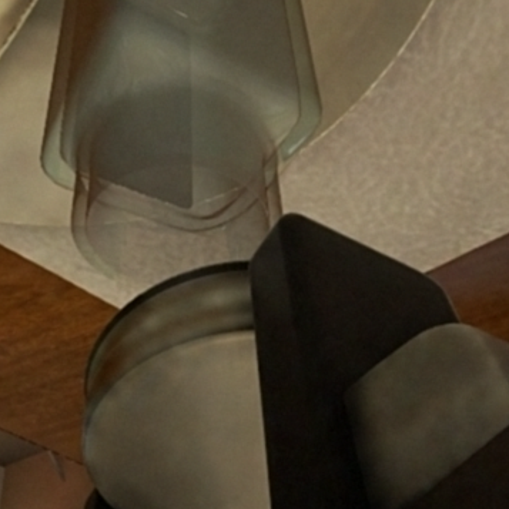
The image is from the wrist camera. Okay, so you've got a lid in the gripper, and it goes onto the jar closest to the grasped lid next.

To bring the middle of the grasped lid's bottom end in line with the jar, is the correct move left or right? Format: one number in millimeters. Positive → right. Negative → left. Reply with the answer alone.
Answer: -10
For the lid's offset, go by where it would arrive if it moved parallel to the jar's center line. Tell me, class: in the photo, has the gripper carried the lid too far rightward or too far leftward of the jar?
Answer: It has carried it too far rightward.
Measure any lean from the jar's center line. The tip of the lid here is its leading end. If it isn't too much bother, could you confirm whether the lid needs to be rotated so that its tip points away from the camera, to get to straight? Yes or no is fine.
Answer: No
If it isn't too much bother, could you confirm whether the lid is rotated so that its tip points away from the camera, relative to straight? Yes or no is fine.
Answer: Yes
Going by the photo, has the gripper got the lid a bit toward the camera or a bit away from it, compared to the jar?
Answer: A bit toward the camera, 9 mm.
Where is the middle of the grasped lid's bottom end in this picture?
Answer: [248, 392]
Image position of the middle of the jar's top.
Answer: [178, 234]
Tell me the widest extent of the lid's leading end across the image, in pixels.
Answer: 328 px
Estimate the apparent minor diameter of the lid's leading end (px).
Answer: 233 px
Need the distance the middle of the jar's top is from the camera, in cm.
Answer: 11.5 cm
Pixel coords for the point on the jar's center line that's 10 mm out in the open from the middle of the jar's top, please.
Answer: [178, 279]
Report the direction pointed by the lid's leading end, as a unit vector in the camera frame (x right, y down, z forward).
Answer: [-0.03, -0.63, 0.78]
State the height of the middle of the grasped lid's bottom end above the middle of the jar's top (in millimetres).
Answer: 36 mm
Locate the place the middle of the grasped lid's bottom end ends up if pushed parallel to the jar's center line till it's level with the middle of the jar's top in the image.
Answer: [234, 197]
